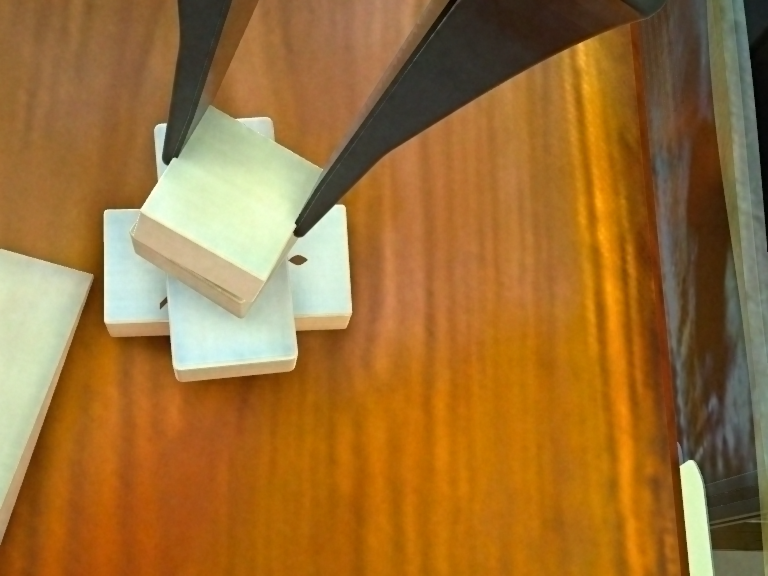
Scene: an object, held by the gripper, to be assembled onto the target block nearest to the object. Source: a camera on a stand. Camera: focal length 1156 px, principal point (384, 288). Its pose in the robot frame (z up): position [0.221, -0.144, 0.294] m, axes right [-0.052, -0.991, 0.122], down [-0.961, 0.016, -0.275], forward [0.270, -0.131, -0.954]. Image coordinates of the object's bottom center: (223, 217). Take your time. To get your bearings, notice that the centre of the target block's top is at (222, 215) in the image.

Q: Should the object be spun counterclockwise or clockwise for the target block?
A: Clockwise
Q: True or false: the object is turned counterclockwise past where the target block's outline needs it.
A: True
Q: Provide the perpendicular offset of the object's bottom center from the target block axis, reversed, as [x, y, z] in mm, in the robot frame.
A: [3.0, 0.2, 0.0]
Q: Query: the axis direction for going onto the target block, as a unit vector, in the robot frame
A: [0.00, 0.00, -1.00]
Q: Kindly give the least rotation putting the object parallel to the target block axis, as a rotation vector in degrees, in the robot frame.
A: [-11, -4, 0]
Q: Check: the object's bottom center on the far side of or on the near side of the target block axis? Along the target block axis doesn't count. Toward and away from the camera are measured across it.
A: Near side
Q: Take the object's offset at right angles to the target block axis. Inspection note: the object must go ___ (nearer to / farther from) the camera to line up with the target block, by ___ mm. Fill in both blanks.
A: Farther from, 3.0 mm
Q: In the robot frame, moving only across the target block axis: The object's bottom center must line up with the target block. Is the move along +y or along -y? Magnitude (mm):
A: 0.2 mm +y
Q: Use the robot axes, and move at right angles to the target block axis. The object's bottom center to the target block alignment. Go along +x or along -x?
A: +x
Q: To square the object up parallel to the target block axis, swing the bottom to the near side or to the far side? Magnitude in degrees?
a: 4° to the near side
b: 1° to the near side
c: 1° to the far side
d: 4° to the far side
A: d
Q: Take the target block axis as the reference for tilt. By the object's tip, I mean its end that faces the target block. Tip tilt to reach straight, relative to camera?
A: 4° away from the camera.
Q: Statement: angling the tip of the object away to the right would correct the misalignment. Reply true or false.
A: true
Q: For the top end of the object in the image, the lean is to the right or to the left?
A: right
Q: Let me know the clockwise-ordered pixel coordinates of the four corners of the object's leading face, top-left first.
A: (196, 133), (310, 198), (251, 304), (131, 237)
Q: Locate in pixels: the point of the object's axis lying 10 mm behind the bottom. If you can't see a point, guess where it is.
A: (232, 198)
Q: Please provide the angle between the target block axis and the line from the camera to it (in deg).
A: 20
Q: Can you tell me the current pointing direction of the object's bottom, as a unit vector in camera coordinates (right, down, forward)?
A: [-0.31, 0.34, 0.89]
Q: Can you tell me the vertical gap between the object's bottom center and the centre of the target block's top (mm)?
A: 6.9
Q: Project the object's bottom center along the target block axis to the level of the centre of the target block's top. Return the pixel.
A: (223, 227)
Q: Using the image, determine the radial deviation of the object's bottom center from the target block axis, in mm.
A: 3.0
